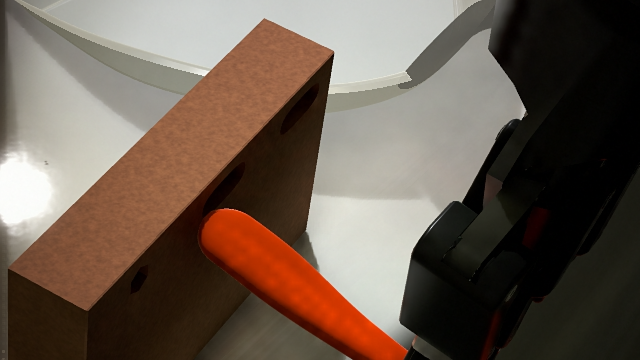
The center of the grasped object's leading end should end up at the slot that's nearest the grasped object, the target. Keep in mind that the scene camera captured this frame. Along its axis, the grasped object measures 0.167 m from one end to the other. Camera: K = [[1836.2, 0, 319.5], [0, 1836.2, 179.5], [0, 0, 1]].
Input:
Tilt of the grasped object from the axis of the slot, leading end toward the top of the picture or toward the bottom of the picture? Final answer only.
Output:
up
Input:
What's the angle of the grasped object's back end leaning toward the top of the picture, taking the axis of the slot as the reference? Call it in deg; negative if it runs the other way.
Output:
-8
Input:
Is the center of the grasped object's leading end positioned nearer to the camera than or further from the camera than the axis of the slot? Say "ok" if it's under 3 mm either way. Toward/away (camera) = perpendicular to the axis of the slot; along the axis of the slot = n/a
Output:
nearer
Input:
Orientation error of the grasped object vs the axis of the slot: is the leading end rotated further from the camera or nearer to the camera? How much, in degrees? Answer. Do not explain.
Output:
nearer, 6°
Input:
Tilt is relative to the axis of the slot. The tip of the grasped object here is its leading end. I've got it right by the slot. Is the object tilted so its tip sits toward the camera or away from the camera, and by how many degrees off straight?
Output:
Tip toward the camera, 6°
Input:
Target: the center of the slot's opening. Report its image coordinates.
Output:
[224, 189]
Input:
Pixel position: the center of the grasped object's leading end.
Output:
[204, 219]
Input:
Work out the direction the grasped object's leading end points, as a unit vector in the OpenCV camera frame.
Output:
[-0.81, -0.56, 0.19]
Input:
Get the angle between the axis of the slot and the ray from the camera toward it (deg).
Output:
71°
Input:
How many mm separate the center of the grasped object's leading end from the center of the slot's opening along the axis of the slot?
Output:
2.7 mm
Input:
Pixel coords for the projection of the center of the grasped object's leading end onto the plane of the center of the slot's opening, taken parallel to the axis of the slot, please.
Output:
[197, 216]
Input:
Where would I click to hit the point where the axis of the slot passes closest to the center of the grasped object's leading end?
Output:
[230, 192]
